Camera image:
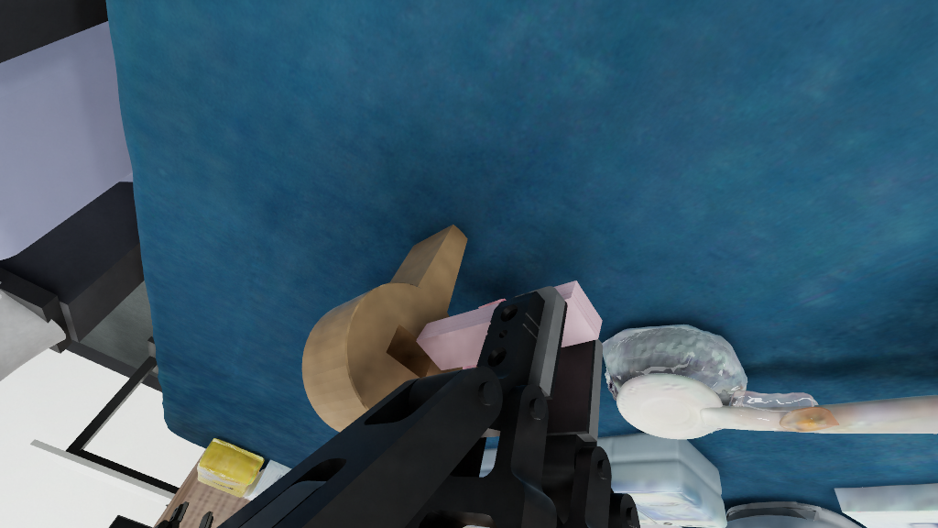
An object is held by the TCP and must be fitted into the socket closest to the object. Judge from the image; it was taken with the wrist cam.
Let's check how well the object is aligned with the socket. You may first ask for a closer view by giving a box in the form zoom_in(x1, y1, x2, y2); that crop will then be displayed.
zoom_in(340, 240, 510, 410)
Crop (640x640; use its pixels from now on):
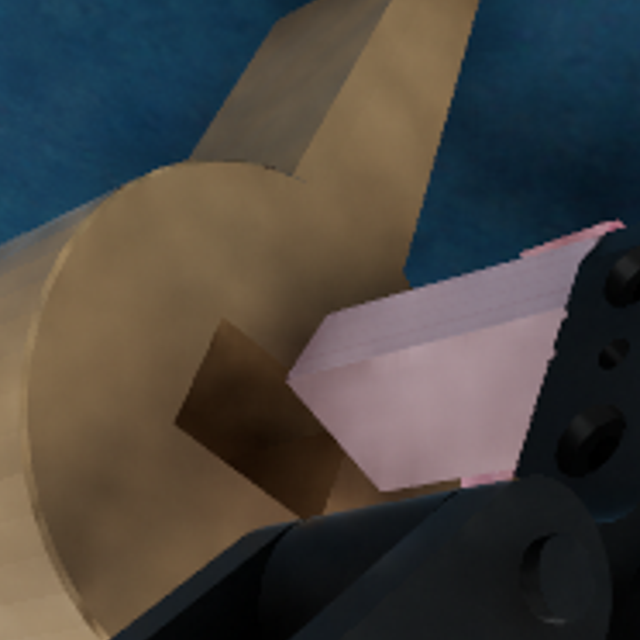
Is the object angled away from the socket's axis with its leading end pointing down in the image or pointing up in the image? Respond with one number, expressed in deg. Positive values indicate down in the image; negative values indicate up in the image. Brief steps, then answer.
Leading end at (354, 402)
30 mm back along its center line: (544, 358)
If it were straight, that would be at (541, 348)
The difference has a component of 10.7 px down in the image
At about 9.54 px/mm, that's 10.7 / 9.54 = 1.1 mm
Its rear end leans asin(1.1 / 30) = 2° that way, so its leading end points up in the image
Final answer: -2
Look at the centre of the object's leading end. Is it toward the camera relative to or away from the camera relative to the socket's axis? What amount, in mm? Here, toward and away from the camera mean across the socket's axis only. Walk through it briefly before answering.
Leading end at (354, 402), socket at (269, 423)
Gap along the axis ≈ 2.8 mm
Pushed straight in, it lands at (338, 407)
Its miss has a component of 71.2 px away from the camera
Scale that way ≈ 6.46 px/mm
Offset = 71.2 / 6.46 = 11.0 mm
Final answer: 11.0 mm away
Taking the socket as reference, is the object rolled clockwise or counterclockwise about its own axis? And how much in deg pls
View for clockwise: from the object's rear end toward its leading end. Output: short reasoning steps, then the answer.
Across its leading end, its midline runs from (306, 346) to (400, 457)
Matched to the socket, that would run from (300, 357) to (405, 445)
So it's rolled about 10° clockwise
Final answer: 10 deg clockwise
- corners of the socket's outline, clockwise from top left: (222, 316), (356, 423), (316, 530), (173, 424)
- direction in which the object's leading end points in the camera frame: [-0.73, 0.28, 0.62]
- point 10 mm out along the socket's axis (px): (326, 406)
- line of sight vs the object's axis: 44 deg
